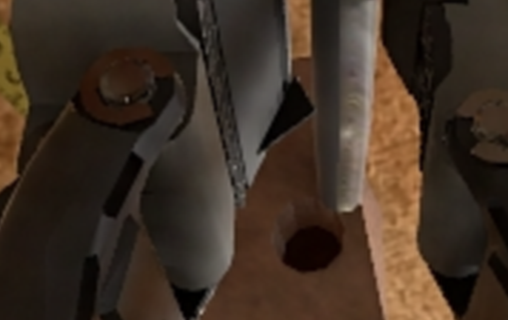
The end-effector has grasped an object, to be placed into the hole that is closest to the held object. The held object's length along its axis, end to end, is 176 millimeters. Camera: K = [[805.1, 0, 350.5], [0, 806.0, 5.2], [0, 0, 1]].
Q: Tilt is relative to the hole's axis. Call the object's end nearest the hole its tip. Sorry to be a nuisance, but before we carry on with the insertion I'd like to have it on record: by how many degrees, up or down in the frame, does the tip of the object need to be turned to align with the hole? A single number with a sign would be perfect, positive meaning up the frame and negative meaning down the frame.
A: +19°
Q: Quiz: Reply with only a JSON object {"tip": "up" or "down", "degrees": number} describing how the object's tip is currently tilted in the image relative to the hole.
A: {"tip": "down", "degrees": 19}
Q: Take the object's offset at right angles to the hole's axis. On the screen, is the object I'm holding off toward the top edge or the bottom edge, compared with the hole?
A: top
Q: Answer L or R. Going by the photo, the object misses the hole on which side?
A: R
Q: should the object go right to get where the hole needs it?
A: no
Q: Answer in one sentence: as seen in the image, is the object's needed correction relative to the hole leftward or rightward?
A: Its needed correction is leftward.
